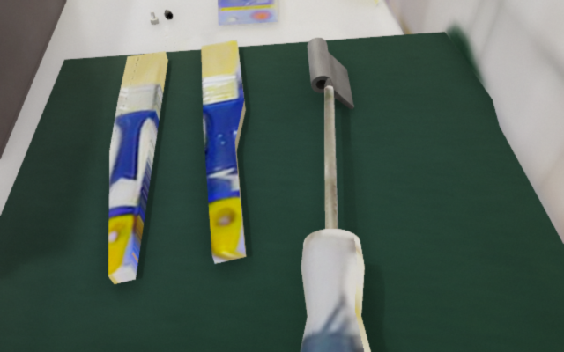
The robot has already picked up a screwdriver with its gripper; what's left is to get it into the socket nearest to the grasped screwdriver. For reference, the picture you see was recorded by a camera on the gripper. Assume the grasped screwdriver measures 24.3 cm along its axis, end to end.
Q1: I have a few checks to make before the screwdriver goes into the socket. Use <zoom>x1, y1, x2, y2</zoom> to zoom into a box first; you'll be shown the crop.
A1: <zoom>260, 40, 360, 140</zoom>
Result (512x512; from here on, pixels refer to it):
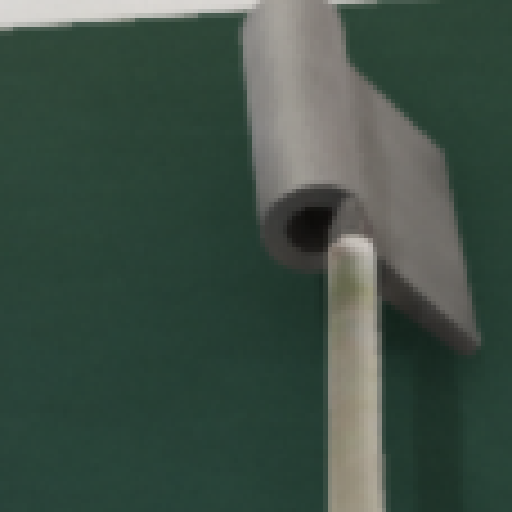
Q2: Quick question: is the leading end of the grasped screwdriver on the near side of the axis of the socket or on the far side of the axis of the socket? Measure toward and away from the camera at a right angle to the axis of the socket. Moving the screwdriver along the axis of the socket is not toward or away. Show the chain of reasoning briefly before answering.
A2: Leading end at [350, 202], socket at [316, 229]
Gap along the axis ≈ 2.6 mm
Pushed straight in, it lands at [348, 189]
Its miss has a component of 34.3 px to the near side
Scale that way ≈ 6.3 px/mm
Offset = 34.3 / 6.3 = 5.4 mm
Final answer: near side
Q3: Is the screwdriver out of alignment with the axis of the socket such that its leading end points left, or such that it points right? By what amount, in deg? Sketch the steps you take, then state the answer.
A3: Leading end at [350, 202]
50 mm back along its center line: [361, 488]
If it were straight, that would be at [391, 485]
The difference has a component of 29.8 px left
At about 9.11 px/mm, that's 29.8 / 9.11 = 3.3 mm
Its rear end leans asin(3.3 / 50) = 4° that way, so its leading end points right
Final answer: 4 degrees right
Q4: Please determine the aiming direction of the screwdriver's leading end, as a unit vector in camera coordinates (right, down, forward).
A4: [0.05, -0.78, 0.63]
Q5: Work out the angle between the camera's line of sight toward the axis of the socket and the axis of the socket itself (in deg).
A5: 39
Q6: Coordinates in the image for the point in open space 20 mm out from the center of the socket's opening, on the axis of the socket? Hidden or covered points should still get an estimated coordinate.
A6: [329, 333]
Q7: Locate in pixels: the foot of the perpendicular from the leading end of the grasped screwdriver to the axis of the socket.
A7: [317, 242]
